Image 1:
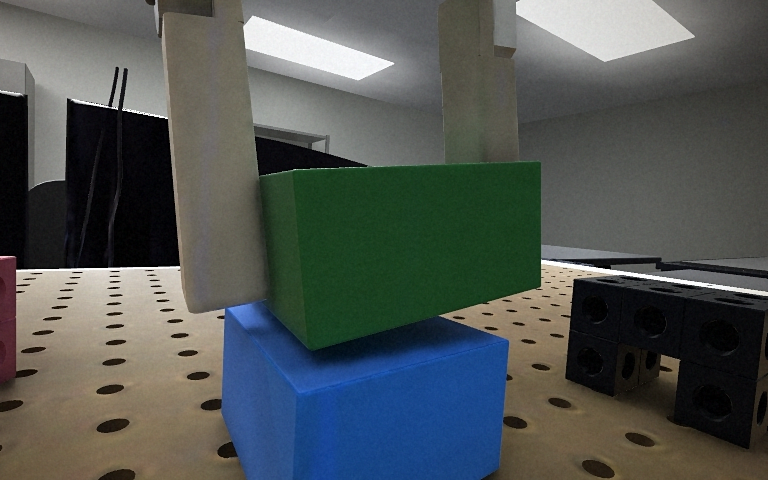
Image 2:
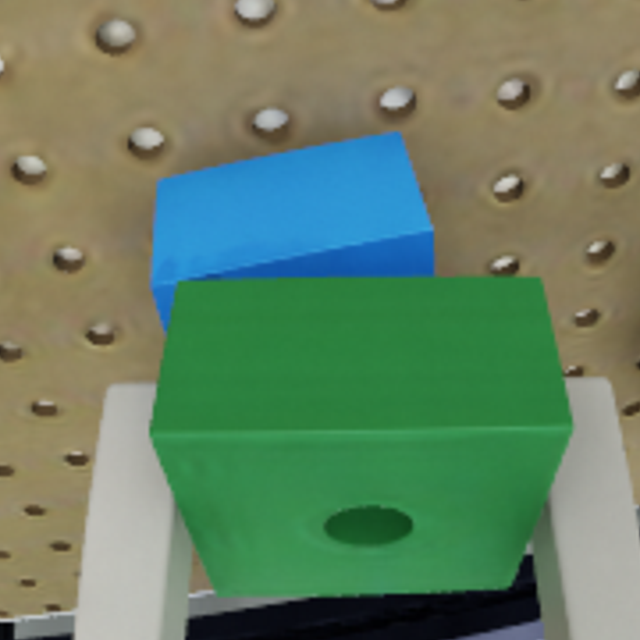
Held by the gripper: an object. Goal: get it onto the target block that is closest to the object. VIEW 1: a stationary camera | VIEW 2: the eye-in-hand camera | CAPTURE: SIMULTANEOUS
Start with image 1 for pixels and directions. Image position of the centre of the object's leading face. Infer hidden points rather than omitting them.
(379, 286)

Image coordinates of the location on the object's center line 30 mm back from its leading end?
(372, 175)

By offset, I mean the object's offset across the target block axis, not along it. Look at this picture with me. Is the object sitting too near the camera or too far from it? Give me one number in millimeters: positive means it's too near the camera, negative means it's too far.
-7.4 mm

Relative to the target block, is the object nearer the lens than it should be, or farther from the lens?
Farther

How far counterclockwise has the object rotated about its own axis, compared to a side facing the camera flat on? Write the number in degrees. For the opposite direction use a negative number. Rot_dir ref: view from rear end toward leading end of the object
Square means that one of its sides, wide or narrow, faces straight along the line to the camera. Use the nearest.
28

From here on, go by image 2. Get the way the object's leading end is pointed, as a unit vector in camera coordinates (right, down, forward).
[-0.05, -0.79, 0.61]

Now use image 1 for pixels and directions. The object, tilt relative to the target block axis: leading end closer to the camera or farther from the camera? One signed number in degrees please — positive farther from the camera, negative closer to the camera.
5

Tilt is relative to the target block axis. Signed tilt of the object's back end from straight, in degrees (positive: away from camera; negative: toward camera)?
-5°

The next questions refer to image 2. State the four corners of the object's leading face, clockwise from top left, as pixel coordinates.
(174, 279), (541, 274), (495, 465), (225, 469)

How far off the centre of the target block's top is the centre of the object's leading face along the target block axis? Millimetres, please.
8.5 mm

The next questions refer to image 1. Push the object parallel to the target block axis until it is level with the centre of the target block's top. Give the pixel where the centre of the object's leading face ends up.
(377, 316)

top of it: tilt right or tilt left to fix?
right

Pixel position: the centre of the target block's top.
(350, 322)

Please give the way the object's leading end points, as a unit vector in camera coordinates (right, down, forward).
[0.06, 0.99, 0.14]

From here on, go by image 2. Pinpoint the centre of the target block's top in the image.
(306, 370)

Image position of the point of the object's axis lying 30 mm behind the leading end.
(362, 525)

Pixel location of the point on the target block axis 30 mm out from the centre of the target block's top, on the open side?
(325, 497)

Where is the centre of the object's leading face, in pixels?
(359, 387)

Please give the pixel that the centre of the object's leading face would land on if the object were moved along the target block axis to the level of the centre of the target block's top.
(353, 354)

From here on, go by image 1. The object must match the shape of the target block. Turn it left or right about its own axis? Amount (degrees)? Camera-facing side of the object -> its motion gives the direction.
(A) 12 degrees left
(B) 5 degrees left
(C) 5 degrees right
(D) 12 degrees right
C

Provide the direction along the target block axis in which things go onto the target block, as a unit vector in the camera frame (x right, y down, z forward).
[-0.06, 1.00, 0.06]

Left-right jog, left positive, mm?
7.1 mm

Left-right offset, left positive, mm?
-7.1 mm

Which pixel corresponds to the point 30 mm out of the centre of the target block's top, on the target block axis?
(356, 205)

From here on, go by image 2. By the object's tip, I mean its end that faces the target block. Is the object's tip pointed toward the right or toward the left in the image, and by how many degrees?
Toward the right, 8°

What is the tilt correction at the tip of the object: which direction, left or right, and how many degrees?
Left, 8°
